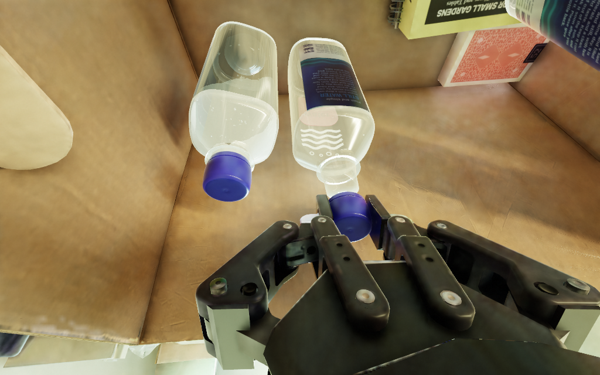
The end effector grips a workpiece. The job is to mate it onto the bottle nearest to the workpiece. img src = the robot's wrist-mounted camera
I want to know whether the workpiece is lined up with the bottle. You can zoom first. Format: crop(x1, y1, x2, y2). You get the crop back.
crop(310, 140, 410, 240)
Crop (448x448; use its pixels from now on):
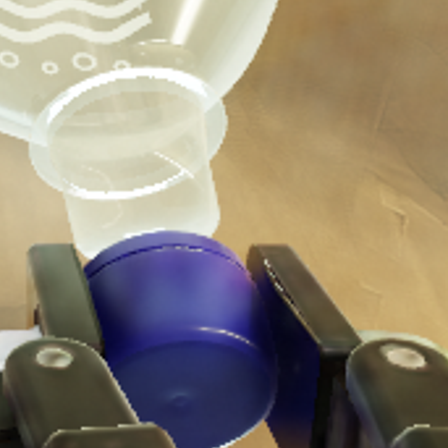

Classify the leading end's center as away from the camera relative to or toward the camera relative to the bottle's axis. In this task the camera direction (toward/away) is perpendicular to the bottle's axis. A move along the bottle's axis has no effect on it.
Away

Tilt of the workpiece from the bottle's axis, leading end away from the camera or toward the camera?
Away

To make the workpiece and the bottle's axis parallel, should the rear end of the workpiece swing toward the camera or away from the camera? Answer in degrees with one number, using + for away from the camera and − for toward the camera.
14

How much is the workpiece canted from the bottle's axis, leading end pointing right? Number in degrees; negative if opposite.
0
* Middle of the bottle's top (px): (146, 228)
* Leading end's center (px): (158, 295)
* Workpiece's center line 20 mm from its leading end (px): (178, 392)
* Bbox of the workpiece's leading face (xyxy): [67, 226, 249, 356]
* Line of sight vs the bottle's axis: 56 degrees
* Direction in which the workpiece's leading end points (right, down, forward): [0.00, -0.64, 0.77]
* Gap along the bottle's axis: 0.0087 m
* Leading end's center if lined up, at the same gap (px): (156, 274)
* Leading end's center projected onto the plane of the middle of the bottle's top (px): (148, 249)
